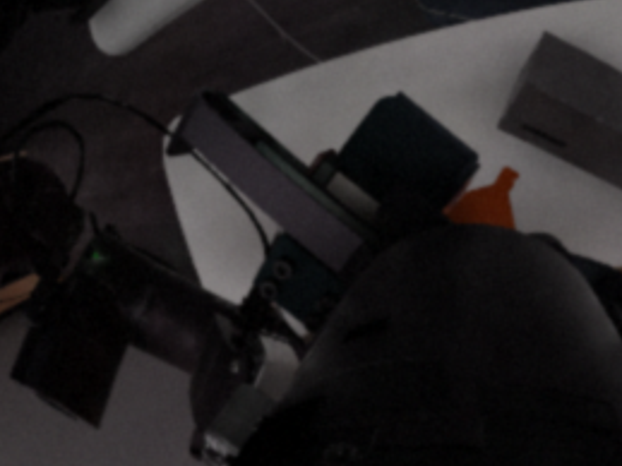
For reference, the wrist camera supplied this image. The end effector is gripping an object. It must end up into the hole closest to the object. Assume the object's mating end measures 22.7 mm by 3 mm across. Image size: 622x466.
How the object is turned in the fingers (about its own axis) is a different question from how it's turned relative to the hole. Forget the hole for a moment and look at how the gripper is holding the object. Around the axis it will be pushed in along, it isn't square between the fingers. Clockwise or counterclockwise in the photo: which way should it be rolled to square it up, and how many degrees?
clockwise, 12 degrees
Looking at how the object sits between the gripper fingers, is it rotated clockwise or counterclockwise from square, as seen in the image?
Counterclockwise
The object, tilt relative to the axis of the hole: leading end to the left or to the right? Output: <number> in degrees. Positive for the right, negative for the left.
10
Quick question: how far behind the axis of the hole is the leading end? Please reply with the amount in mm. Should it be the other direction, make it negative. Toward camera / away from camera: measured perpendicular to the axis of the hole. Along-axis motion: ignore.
3.2
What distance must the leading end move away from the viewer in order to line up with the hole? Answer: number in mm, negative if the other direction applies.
-3.2
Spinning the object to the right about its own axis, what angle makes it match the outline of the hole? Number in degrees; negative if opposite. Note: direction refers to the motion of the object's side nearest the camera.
5
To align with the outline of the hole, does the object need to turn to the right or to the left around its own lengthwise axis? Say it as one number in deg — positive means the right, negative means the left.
5
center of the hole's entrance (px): x=543, y=135
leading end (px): x=511, y=170
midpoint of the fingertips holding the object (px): x=476, y=225
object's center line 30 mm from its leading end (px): x=481, y=220
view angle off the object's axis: 55°
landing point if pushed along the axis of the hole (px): x=524, y=133
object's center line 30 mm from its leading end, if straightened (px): x=492, y=227
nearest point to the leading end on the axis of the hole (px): x=532, y=173
